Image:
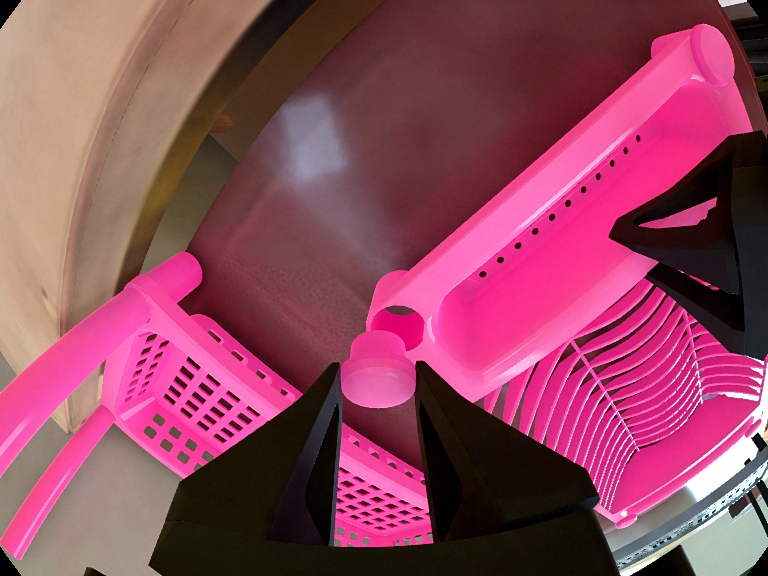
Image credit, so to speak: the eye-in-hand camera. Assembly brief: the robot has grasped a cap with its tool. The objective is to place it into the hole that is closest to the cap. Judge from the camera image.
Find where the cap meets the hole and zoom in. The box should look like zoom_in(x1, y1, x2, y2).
zoom_in(290, 250, 460, 420)
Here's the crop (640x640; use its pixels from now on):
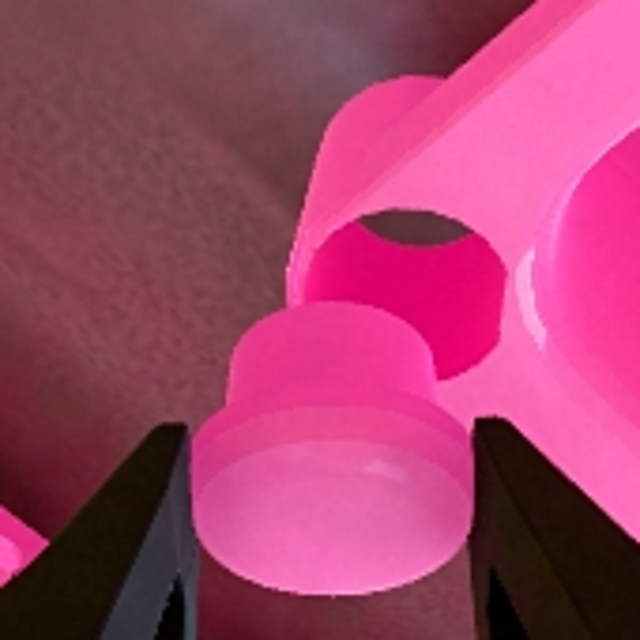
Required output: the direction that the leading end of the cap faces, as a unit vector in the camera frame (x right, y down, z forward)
[-0.02, -0.61, 0.79]
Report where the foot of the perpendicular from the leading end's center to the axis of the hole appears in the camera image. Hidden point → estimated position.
(403, 347)
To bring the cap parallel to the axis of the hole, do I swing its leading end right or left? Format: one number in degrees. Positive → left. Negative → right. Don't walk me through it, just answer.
-7
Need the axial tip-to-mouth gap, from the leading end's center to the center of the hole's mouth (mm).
9.0 mm
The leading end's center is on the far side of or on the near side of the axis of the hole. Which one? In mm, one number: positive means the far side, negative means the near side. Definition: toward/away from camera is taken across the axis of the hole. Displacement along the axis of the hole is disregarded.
+4.7
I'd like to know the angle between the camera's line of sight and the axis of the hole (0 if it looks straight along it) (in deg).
34°
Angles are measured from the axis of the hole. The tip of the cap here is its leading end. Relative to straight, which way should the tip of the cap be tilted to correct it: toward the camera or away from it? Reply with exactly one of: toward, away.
away
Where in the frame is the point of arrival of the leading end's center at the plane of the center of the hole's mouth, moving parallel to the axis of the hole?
(340, 325)
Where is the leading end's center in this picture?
(331, 372)
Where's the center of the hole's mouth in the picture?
(407, 300)
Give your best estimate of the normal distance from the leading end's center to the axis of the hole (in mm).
8.6 mm
